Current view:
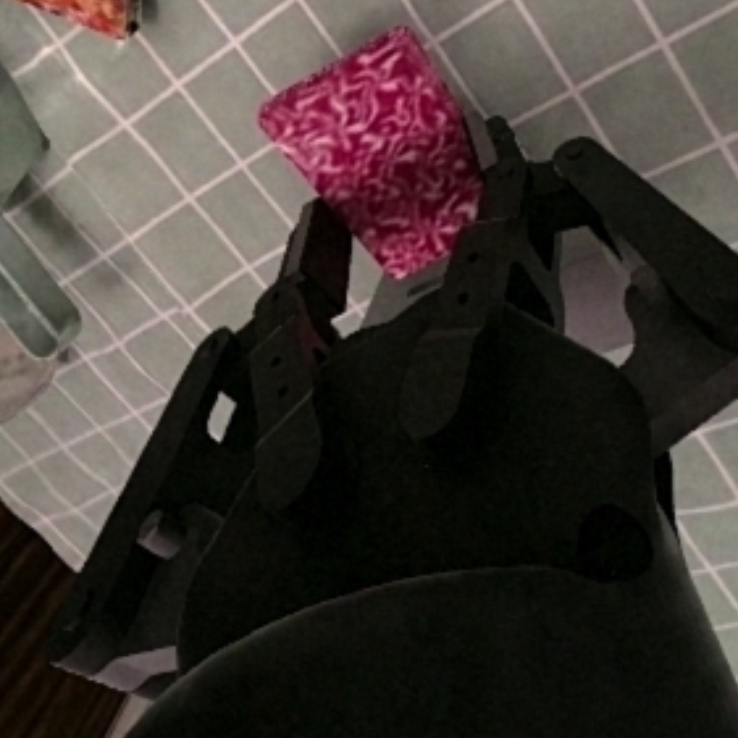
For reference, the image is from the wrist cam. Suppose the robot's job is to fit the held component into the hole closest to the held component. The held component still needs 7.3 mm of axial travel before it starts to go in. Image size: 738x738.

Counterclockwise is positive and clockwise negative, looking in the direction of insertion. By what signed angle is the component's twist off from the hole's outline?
+12°
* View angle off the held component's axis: 51 degrees
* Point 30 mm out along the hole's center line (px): (428, 206)
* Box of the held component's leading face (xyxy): [398, 210, 519, 280]
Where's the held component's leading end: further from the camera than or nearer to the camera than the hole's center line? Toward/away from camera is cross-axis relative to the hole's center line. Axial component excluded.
Further
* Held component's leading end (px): (456, 246)
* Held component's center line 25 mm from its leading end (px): (425, 202)
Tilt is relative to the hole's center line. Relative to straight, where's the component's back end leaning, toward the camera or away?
It's leaning toward the camera.
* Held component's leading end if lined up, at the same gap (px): (460, 252)
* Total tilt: 12 degrees
